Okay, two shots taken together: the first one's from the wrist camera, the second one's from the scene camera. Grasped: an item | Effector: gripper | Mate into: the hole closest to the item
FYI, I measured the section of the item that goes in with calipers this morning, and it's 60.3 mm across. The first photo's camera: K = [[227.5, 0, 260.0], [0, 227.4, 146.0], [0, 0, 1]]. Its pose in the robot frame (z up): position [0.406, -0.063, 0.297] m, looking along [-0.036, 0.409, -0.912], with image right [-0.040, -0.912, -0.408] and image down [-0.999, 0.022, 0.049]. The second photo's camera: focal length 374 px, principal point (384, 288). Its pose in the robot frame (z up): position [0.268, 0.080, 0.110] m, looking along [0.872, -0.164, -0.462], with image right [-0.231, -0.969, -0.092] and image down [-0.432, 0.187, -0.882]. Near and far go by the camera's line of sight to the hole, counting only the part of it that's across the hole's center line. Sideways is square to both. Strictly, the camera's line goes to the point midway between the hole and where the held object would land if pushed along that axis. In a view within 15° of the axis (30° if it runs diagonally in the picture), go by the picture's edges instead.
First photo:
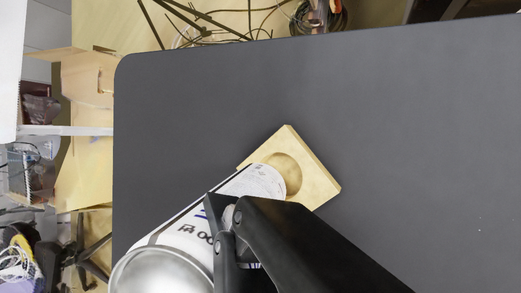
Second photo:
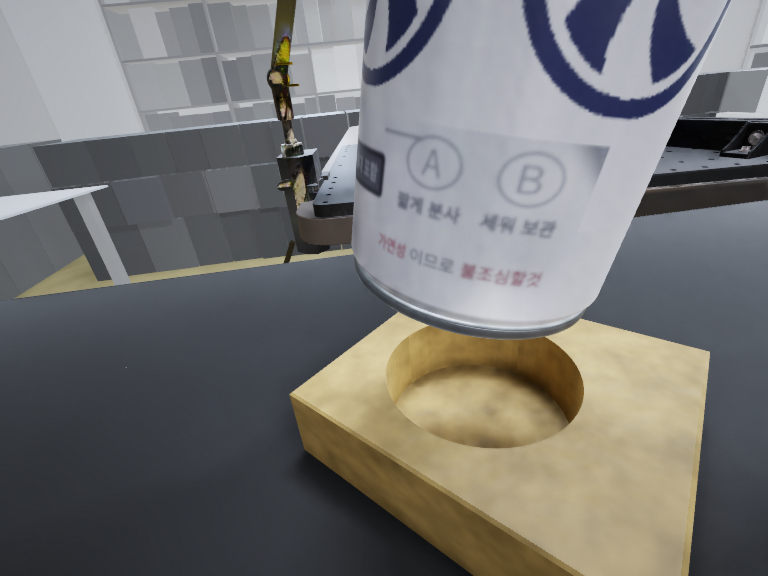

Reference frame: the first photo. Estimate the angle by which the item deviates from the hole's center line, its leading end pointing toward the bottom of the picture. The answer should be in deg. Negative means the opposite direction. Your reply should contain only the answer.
-9

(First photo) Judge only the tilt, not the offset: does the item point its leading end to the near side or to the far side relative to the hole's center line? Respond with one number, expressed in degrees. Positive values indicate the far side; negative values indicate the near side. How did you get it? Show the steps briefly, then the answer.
Leading end at (260, 187)
50 mm back along its center line: (246, 204)
If it were straight, that would be at (237, 199)
The difference has a component of 5.4 px to the near side
At about 0.93 px/mm, that's 5.4 / 0.93 = 5.8 mm
Its rear end leans asin(5.8 / 50) = 7° that way, so its leading end points to the far side
Answer: +7

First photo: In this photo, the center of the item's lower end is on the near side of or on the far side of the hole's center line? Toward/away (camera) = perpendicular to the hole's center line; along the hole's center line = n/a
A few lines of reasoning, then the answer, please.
The first photo: leading end at (260, 187), hole at (278, 176)
The second photo: leading end at (465, 271), hole at (478, 369)
Let g be the gap along the axis, d the offset away from the first photo's camera, and s the offset downward in the first photo
s ≈ 2.1 mm
In the first photo it looks 24.2 mm out along the axis: 0.38 g + 0.93 d - 0.01 s = 24.2
In the second photo it looks 24.7 mm out along the axis: 0.77 g - 0.52 d - 0.37 s = 24.7
Solving: g = 39.7 mm, d = 9.8 mm
Answer: far side

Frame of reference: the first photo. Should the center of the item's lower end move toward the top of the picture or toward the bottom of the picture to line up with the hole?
up
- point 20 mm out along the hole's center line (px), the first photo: (272, 179)
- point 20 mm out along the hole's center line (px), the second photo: (480, 317)
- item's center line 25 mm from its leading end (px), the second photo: (488, 174)
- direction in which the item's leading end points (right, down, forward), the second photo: [-0.10, 0.86, 0.50]
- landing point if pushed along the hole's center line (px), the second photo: (464, 387)
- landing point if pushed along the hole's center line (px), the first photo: (272, 181)

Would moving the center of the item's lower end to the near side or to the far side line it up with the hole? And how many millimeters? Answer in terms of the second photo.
9.2 mm to the far side

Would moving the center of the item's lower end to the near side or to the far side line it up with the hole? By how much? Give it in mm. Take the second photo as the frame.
9.2 mm to the far side
